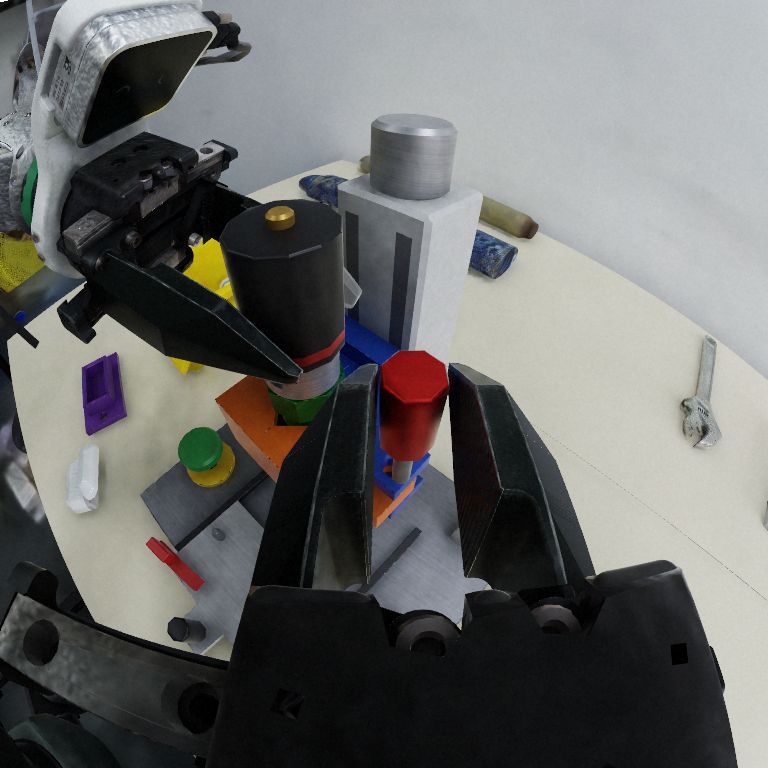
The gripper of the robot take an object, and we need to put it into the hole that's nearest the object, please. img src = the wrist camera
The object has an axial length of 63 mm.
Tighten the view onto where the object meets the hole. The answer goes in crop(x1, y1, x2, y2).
crop(340, 420, 460, 540)
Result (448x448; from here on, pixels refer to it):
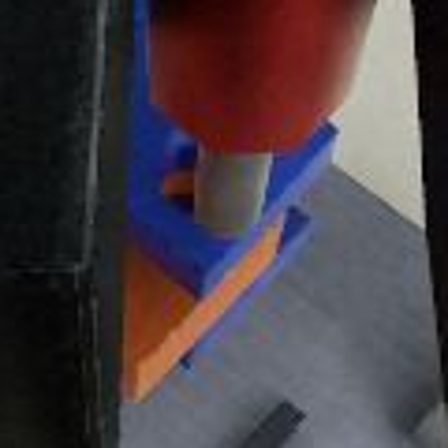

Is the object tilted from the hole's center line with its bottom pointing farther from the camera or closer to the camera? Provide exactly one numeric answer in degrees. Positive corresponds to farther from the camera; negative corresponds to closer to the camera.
3

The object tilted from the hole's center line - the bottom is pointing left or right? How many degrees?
Right, 1°

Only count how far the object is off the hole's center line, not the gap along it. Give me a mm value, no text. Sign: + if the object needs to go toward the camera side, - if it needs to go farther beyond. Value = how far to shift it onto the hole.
-7.6

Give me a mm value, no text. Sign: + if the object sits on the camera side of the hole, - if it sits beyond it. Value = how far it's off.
7.6

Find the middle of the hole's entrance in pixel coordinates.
(196, 172)

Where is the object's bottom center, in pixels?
(223, 227)

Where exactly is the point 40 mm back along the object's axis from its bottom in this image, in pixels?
(252, 23)

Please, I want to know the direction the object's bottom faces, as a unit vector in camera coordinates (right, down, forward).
[-0.01, 0.59, 0.81]

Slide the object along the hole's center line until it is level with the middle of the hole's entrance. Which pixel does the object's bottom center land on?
(220, 245)
